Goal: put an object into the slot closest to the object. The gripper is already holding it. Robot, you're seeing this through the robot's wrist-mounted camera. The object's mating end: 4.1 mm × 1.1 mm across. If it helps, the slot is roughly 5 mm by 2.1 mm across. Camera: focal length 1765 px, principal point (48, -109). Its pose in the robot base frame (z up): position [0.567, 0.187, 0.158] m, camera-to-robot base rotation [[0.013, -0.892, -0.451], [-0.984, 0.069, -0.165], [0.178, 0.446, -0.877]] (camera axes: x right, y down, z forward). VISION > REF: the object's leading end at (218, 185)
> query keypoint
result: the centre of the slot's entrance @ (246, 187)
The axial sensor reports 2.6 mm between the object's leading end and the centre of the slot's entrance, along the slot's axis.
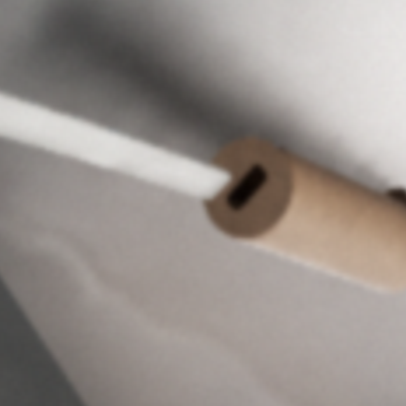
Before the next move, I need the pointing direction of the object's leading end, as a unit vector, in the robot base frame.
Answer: [-0.59, -0.61, -0.53]

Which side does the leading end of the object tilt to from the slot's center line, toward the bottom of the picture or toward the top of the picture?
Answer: up

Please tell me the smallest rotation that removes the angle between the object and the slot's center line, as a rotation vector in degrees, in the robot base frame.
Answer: [-5, 4, 0]

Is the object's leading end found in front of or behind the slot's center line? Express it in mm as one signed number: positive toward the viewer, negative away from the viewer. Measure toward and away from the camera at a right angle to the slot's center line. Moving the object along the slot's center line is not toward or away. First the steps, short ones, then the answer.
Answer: Leading end at (218, 185), slot at (246, 187)
Gap along the axis ≈ 2.6 mm
Pushed straight in, it lands at (230, 190)
Its miss has a component of 14.4 px away from the viewer
Scale that way ≈ 8.86 px/mm
Offset = 14.4 / 8.86 = 1.6 mm
So: -1.6

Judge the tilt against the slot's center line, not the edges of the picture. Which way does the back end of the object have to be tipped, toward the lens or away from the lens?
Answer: Away from the lens

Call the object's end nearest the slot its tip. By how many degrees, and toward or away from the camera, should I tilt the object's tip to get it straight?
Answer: 6 degrees, toward the camera.

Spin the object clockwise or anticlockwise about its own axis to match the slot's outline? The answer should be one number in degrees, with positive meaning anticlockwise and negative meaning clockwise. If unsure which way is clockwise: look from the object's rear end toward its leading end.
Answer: 1

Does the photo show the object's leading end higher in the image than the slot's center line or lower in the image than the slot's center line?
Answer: lower

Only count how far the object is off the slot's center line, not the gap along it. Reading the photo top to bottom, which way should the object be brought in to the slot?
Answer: Toward the top
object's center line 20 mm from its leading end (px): (125, 160)
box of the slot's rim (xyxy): [226, 164, 266, 209]
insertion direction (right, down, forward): [0.55, 0.32, 0.77]
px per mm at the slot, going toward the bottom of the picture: 10.2
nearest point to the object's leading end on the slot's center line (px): (234, 182)
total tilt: 6°
